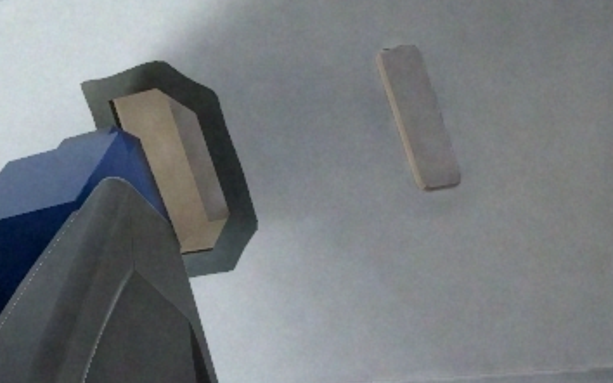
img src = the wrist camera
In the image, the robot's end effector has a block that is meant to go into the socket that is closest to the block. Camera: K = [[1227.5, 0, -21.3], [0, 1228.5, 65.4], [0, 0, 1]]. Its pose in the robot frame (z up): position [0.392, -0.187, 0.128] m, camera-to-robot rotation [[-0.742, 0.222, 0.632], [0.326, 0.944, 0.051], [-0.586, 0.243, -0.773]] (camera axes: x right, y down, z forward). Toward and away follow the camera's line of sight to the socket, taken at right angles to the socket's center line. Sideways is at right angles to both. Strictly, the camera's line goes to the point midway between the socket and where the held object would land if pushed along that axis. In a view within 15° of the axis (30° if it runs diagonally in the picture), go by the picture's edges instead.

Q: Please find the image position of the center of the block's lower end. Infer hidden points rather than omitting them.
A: [125, 201]
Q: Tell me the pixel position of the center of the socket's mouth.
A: [173, 173]
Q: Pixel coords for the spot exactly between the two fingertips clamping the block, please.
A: [56, 222]
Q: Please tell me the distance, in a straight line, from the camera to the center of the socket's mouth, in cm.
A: 13.4 cm
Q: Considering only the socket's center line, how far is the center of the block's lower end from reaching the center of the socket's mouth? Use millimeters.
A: 7 mm
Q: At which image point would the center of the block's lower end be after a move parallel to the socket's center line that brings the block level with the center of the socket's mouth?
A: [158, 179]
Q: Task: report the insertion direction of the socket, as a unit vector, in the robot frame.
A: [0.00, 0.00, -1.00]
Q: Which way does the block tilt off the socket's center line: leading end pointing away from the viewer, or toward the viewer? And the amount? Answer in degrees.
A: Away, 11 degrees
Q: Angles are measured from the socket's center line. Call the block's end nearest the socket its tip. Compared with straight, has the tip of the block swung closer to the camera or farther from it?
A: farther
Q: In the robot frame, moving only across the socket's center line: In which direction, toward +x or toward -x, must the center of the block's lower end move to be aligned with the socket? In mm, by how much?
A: -x, 2 mm
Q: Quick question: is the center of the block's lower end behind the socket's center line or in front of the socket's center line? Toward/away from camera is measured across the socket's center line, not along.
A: Behind
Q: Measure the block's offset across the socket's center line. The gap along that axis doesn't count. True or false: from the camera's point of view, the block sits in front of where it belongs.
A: False
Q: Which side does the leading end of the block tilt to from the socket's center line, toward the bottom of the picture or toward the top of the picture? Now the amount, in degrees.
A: Up, 12 degrees
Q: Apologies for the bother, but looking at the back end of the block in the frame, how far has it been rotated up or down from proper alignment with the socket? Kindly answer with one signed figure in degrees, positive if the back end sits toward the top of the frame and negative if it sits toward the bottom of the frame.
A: -12°
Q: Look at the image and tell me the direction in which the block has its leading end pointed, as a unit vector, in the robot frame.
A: [0.25, -0.14, -0.96]
